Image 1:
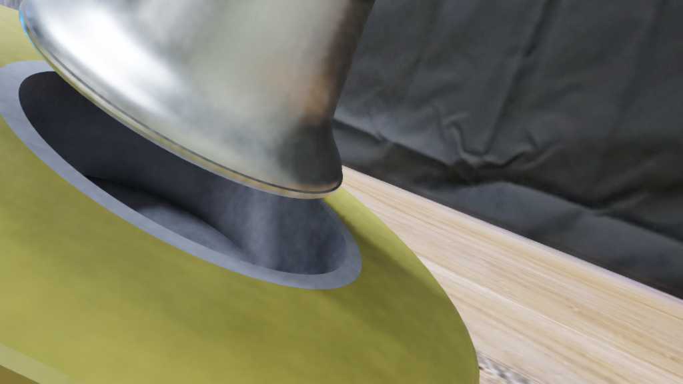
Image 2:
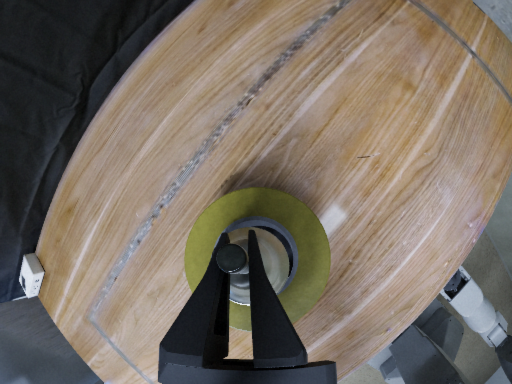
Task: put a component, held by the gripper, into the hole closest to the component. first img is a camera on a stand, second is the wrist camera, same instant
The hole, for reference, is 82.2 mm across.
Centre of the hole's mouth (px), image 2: (254, 258)
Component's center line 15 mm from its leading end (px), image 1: (234, 43)
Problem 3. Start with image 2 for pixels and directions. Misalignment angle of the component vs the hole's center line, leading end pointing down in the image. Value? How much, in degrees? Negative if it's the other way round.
-0.1
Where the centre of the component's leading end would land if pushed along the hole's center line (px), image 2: (251, 266)
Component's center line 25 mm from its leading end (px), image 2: (247, 265)
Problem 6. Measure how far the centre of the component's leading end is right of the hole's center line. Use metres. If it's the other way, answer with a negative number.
-0.0030
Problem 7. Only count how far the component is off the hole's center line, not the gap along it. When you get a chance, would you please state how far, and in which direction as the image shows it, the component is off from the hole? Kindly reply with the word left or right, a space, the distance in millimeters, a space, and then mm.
left 3.0 mm
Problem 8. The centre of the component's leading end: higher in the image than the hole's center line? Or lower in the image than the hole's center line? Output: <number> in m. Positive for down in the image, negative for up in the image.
0.0086
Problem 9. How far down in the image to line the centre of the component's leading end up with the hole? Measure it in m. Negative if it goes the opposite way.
-0.0086
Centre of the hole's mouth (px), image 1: (207, 165)
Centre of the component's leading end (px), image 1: (203, 97)
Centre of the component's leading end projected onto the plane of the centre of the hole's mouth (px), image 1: (176, 144)
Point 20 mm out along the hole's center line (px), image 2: (251, 256)
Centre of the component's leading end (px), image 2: (249, 266)
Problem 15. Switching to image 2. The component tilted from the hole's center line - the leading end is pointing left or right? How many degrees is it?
Left, 5.4°
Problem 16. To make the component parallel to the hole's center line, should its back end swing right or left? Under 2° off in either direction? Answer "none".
Left
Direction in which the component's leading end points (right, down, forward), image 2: [0.04, 0.34, 0.94]
